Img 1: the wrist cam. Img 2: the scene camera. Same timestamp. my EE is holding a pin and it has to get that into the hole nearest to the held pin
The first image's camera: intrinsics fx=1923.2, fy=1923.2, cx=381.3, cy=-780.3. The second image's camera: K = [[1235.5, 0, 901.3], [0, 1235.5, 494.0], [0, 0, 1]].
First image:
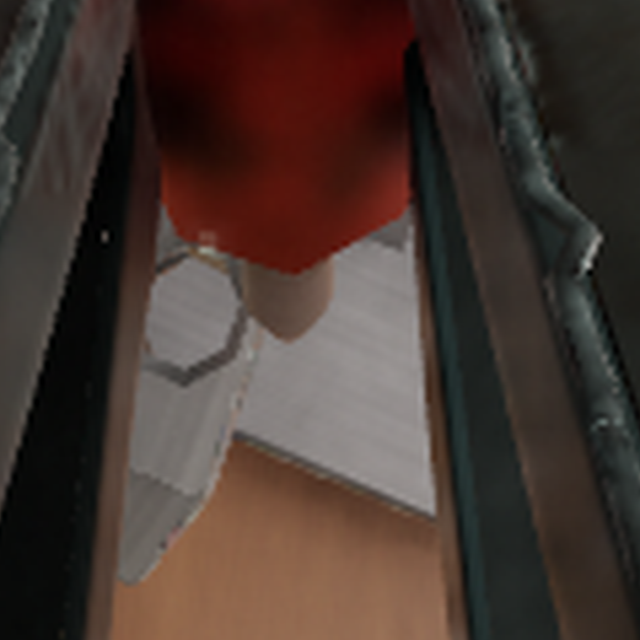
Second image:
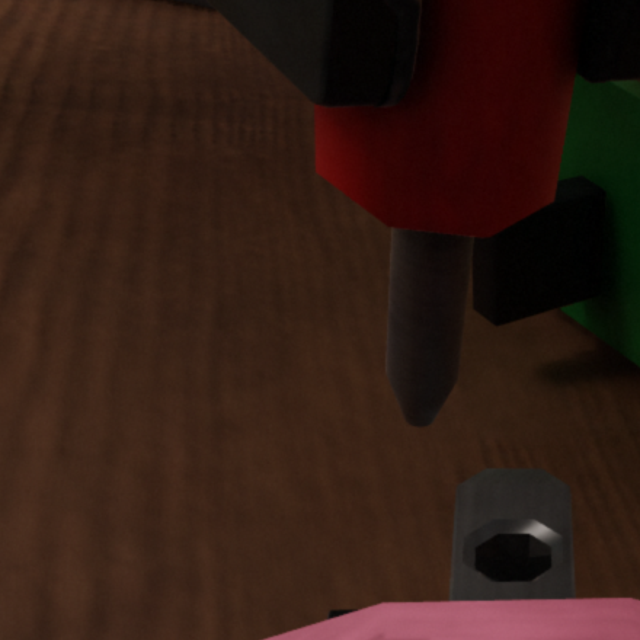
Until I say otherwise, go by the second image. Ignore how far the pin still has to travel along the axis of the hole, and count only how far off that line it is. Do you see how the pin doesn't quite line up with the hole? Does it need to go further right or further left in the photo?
It needs to go further right.

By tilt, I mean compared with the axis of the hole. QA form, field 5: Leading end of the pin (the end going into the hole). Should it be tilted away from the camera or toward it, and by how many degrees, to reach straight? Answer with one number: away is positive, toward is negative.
-15°

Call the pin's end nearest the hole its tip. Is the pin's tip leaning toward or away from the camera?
It's leaning away from the camera.

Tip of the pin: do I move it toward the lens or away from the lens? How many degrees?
Toward the lens, 15°

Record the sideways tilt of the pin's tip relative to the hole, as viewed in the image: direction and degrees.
Left, 5°
